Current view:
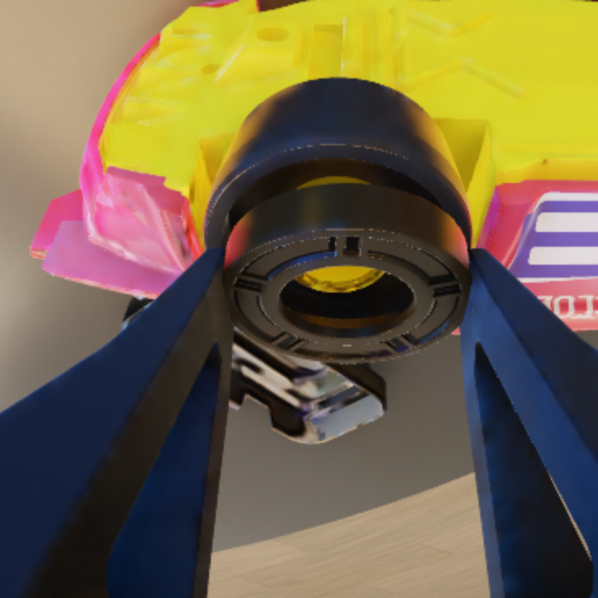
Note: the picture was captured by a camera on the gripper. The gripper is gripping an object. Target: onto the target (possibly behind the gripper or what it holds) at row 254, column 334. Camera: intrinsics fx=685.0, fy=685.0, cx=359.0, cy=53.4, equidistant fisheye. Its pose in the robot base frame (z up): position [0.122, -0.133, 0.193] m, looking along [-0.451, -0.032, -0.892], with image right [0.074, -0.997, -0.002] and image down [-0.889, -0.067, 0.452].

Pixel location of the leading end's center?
(346, 261)
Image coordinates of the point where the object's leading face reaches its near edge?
(351, 181)
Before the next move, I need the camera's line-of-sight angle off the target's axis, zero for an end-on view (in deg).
44
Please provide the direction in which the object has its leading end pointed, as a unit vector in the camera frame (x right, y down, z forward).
[-0.01, -0.60, 0.80]
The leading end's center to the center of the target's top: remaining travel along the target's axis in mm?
6.8 mm
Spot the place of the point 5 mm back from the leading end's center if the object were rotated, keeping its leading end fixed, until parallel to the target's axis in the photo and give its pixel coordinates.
(346, 284)
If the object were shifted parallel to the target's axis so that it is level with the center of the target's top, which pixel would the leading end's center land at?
(347, 233)
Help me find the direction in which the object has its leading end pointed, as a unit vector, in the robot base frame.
[0.17, 0.03, -0.98]
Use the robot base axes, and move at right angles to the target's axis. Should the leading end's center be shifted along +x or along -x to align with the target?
-x
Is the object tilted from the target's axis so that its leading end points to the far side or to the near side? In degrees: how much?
10 degrees to the near side
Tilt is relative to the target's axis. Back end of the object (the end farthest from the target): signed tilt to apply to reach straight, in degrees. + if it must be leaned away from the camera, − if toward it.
-10°
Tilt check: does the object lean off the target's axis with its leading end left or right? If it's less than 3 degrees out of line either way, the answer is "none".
none
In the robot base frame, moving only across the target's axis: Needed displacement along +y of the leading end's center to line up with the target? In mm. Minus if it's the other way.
1.9
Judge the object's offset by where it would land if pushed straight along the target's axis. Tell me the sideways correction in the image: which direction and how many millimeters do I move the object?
Left, 2.1 mm
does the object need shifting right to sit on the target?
no
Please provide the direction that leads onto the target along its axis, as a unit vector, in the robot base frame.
[0.00, 0.00, -1.00]
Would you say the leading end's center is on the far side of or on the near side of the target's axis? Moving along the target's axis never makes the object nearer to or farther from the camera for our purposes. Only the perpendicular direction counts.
near side
